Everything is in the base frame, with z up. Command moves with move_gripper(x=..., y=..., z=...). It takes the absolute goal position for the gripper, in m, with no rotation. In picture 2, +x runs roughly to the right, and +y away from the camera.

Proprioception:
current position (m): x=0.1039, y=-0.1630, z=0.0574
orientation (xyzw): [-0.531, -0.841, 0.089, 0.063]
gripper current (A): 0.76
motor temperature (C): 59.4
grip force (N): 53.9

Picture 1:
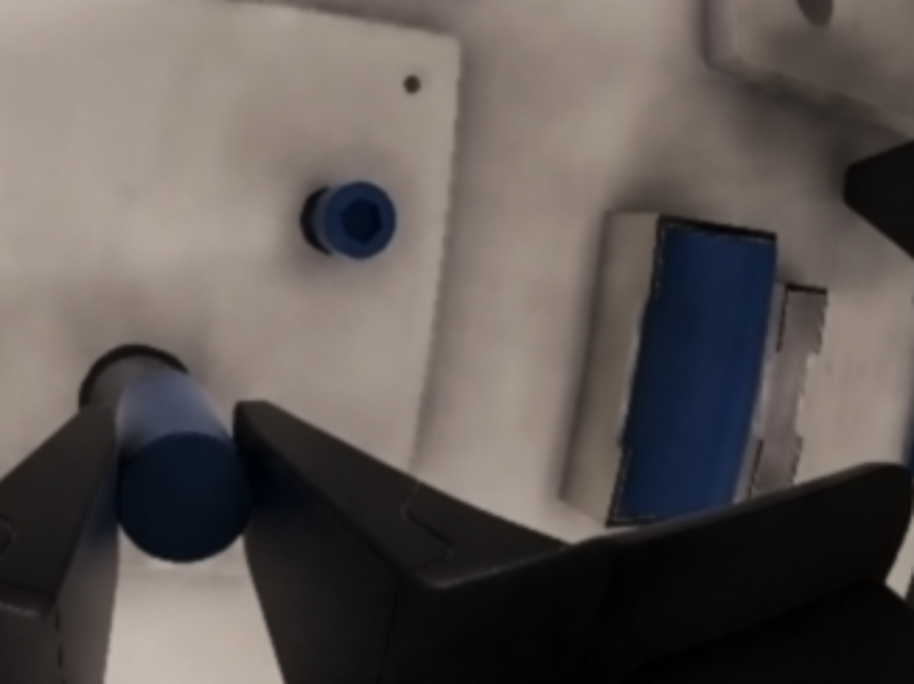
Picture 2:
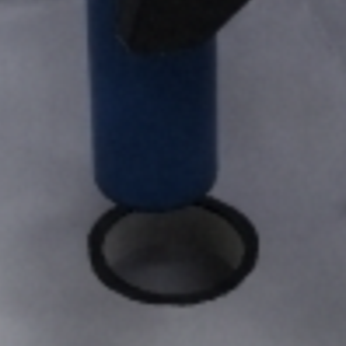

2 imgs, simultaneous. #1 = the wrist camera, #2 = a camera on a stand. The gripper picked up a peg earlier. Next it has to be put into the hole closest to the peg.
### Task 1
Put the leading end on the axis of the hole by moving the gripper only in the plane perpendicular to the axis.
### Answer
move_gripper(x=0.1062, y=-0.1661, z=0.0574)
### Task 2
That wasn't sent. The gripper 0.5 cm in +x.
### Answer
move_gripper(x=0.1089, y=-0.1630, z=0.0574)
